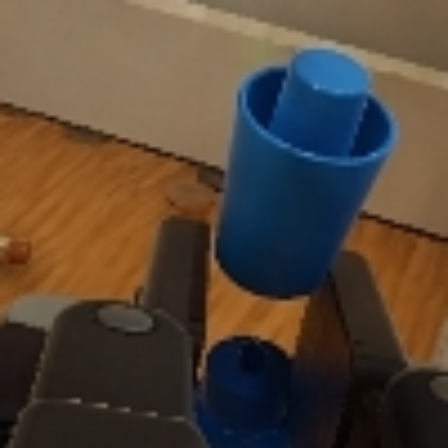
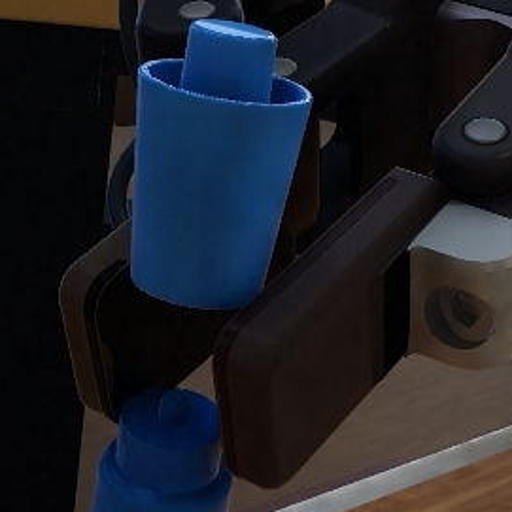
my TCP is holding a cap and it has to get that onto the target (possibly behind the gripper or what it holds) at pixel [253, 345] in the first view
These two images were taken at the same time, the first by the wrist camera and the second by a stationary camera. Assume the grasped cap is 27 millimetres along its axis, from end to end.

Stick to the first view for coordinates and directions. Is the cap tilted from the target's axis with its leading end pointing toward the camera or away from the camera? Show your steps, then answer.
If it were straight, the cap would be seen about 56° from end-on
It's seen about 49° from end-on
Its top leans 56 - 49 = 7° toward the camera, so its leading end points away from the camera
So: Away
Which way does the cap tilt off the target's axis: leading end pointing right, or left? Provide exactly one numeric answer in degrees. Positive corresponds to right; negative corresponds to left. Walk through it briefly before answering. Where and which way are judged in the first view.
Leading end at (270, 259)
20 mm back along its center line: (313, 127)
If it were straight, that would be at (298, 112)
The difference has a component of 17.6 px right
At about 9.09 px/mm, that's 17.6 / 9.09 = 1.9 mm
Its top leans asin(1.9 / 20) = 5° that way, so its leading end points left
So: -5
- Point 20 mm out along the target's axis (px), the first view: (277, 219)
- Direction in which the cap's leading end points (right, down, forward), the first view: [-0.23, 0.68, 0.69]
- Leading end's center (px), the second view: (196, 284)
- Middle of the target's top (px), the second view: (177, 393)
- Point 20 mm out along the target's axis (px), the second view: (200, 239)
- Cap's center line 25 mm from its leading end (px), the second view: (231, 52)
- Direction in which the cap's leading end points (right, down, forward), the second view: [-0.17, 0.89, 0.43]
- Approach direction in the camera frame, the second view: [-0.17, 0.81, 0.57]
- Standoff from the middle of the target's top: 14.3 mm
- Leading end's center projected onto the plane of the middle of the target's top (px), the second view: (179, 392)
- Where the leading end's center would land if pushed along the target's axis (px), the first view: (253, 347)
